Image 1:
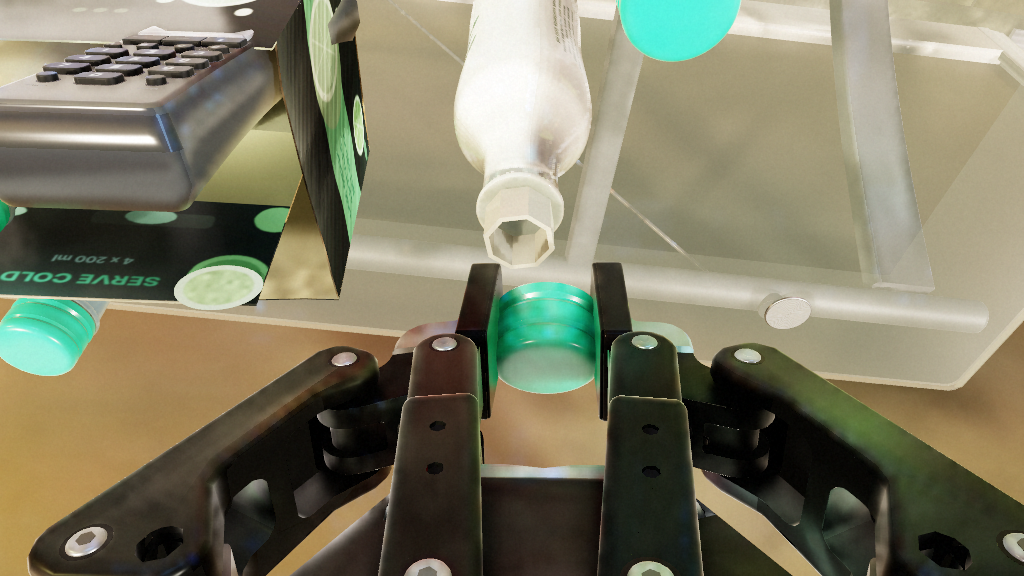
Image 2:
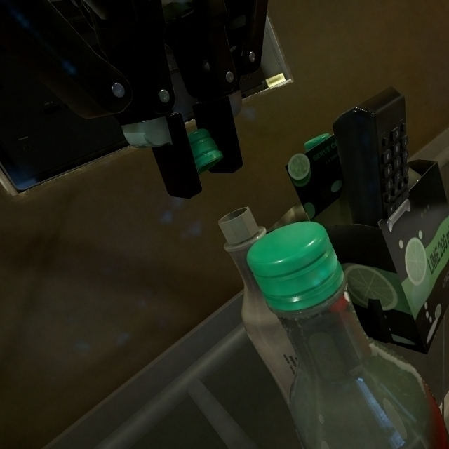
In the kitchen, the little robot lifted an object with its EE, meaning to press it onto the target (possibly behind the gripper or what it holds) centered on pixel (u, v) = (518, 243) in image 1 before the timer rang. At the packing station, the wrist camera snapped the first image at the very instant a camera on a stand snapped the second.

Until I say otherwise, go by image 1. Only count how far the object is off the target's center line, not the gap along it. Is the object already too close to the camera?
Yes

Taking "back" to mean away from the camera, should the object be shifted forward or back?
back

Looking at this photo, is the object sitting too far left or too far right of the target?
It's sitting too far right.

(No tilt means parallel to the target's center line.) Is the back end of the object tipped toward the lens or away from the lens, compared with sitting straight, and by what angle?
Away from the lens, 9.6°

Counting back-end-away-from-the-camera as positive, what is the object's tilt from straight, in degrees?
9.6 degrees

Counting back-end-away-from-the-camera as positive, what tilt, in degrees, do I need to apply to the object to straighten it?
-9.6 degrees
